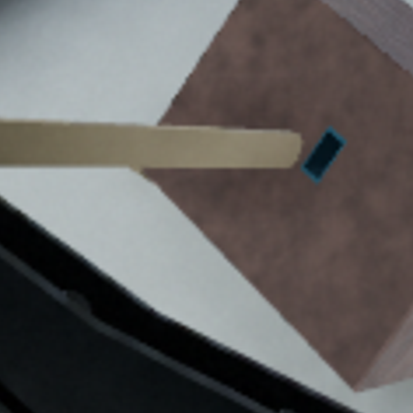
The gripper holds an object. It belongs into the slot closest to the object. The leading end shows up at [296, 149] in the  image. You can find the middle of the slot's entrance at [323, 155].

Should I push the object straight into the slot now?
No. Twist the object 20 deg clockwise, as seen from its tail end. Then guide it straight in.
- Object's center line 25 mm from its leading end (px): [197, 147]
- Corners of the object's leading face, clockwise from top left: [296, 131], [304, 134], [295, 167], [287, 164]
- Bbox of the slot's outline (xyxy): [304, 130, 342, 179]
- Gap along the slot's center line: 9 mm
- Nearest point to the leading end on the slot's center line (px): [293, 153]
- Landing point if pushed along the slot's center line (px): [325, 151]
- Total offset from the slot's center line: 1 mm
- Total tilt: 1 deg
